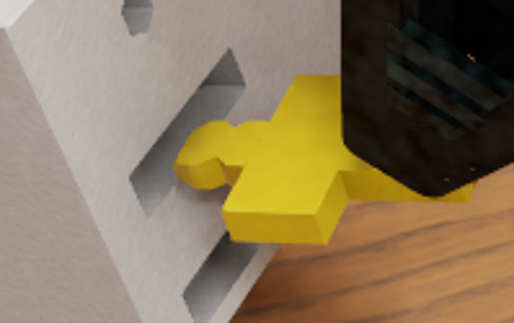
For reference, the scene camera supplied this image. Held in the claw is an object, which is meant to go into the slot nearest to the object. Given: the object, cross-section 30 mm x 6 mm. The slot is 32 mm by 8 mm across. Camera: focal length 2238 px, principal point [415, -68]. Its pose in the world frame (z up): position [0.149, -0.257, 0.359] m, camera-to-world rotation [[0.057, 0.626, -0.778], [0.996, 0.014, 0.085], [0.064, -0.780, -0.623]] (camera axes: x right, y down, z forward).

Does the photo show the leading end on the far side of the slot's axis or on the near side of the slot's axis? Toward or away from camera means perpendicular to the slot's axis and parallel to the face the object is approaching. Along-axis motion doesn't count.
near side
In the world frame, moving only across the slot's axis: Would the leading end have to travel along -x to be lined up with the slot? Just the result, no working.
yes
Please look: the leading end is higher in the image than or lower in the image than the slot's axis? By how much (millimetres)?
lower, 3.4 mm
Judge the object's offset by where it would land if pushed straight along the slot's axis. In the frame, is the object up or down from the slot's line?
It's down from the line in the frame.
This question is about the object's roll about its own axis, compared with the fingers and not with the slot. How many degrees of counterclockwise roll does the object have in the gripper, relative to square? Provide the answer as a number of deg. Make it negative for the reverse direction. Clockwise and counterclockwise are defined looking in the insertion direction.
7.3
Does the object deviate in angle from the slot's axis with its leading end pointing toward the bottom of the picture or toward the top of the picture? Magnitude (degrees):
up, 0.1°
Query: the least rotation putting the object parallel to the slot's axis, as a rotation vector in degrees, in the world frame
[4, 0, -4]
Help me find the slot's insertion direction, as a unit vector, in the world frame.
[-0.41, -0.82, -0.39]
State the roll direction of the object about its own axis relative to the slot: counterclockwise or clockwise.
counterclockwise
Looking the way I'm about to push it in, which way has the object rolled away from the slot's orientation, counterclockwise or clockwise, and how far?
Counterclockwise, 2.5°.
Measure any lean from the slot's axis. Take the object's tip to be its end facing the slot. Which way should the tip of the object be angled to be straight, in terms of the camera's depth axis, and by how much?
Away from the camera, 6.2°
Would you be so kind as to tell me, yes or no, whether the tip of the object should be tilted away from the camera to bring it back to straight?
Yes
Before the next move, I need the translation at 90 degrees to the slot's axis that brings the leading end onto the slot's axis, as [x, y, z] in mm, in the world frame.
[-5.8, 3.3, -0.8]
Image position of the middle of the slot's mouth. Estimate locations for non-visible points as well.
[190, 130]
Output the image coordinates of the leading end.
[184, 154]
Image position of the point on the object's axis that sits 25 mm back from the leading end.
[338, 156]
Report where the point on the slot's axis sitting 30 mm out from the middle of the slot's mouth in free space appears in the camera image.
[362, 132]
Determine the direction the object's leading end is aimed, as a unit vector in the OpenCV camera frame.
[-0.92, 0.02, 0.40]
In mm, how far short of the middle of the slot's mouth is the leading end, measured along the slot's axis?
3.1 mm
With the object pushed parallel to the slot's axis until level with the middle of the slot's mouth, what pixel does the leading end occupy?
[167, 154]
